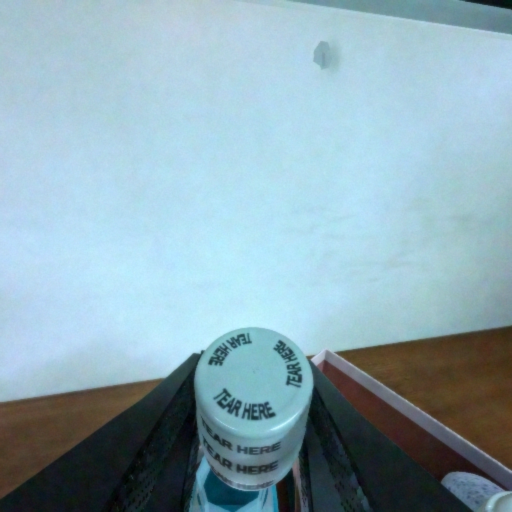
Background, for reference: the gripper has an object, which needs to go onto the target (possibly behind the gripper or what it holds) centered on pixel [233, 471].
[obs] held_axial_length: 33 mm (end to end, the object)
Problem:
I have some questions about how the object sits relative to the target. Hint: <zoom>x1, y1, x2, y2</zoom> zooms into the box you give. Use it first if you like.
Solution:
<zoom>80, 252, 340, 512</zoom>
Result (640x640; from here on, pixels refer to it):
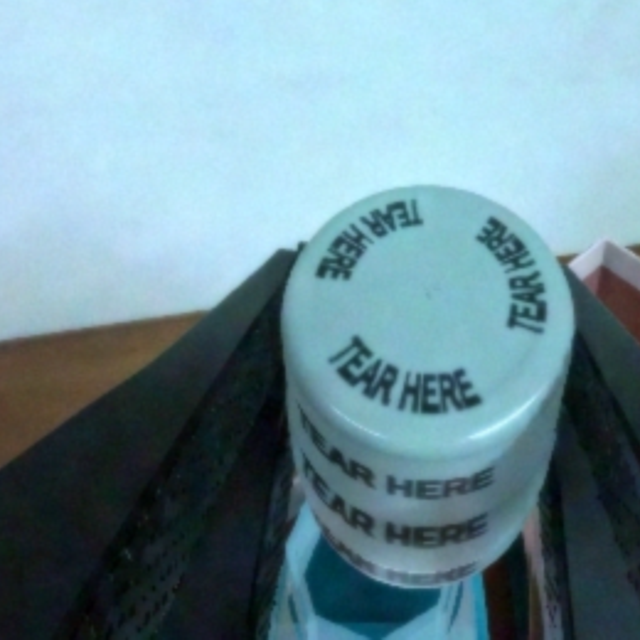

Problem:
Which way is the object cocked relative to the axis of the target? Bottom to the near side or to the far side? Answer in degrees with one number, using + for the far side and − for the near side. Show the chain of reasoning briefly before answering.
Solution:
Bottom at (421, 438)
30 mm back along its center line: (428, 304)
If it were straight, that would be at (427, 271)
The difference has a component of 30.9 px to the near side
At about 7.28 px/mm, that's 30.9 / 7.28 = 4.2 mm
Its back end leans asin(4.2 / 30) = 8° that way, so its bottom points to the far side
Answer: +8

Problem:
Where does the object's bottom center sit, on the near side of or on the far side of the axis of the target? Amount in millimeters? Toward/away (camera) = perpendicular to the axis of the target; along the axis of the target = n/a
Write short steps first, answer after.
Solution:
Bottom at (421, 438), target at (376, 539)
Gap along the axis ≈ 24.2 mm
Pushed straight on, it lands at (416, 541)
Its miss has a component of 2.6 px to the near side
Scale that way ≈ 7.78 px/mm
Offset = 2.6 / 7.78 = 0.3 mm
Answer: 0.3 mm to the near side

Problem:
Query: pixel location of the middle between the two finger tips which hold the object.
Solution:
(425, 284)

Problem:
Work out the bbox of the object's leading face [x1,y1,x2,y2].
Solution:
[299, 326, 540, 590]

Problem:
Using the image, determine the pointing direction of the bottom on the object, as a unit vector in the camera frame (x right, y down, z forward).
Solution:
[-0.04, 0.84, 0.55]
